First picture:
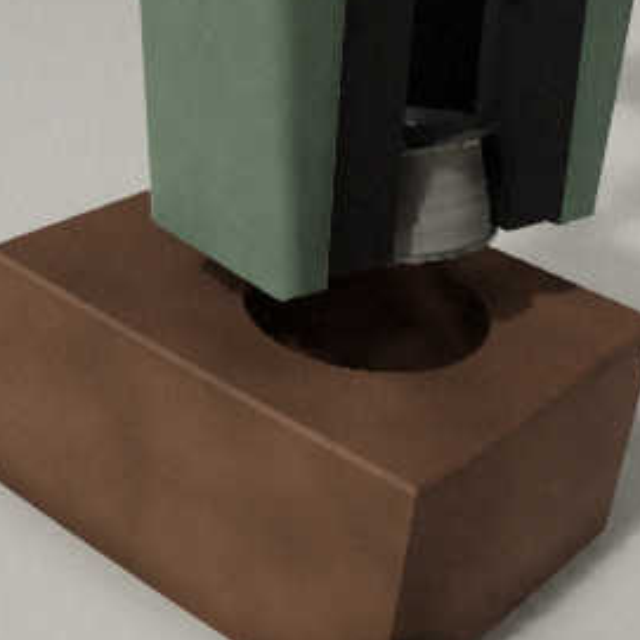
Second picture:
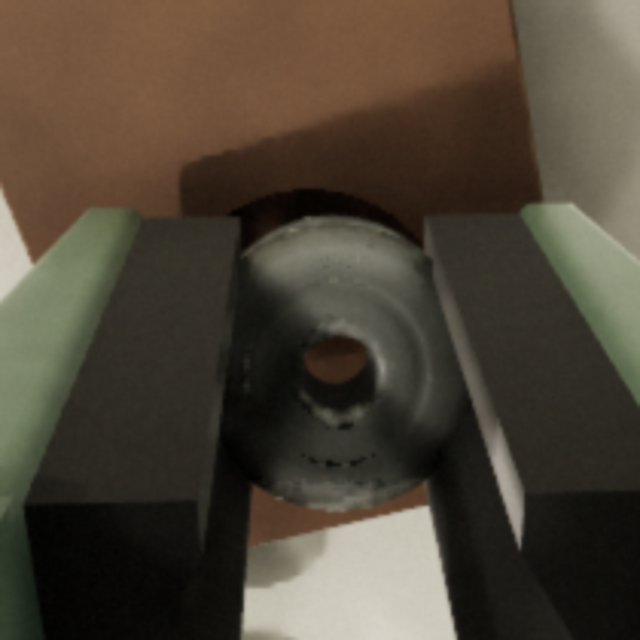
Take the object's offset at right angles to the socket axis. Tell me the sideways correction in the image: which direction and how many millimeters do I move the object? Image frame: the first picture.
Left, 0.8 mm

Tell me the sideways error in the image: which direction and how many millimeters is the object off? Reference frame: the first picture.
Right, 0.8 mm

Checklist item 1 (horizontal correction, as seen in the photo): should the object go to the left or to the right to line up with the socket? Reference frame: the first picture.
Left

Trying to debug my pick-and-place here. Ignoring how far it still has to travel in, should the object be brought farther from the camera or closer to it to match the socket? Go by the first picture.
Closer

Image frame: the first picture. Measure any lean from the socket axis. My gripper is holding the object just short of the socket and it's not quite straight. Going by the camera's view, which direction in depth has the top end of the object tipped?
Away from the camera

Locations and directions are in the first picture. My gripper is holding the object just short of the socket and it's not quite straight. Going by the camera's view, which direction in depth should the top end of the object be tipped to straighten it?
Toward the camera

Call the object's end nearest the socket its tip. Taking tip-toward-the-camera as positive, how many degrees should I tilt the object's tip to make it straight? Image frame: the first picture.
-11 degrees

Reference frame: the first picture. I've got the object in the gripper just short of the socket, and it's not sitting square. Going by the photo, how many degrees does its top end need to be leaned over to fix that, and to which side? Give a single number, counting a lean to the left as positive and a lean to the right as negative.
-11°

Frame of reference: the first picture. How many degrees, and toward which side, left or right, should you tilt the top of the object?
11 degrees, right
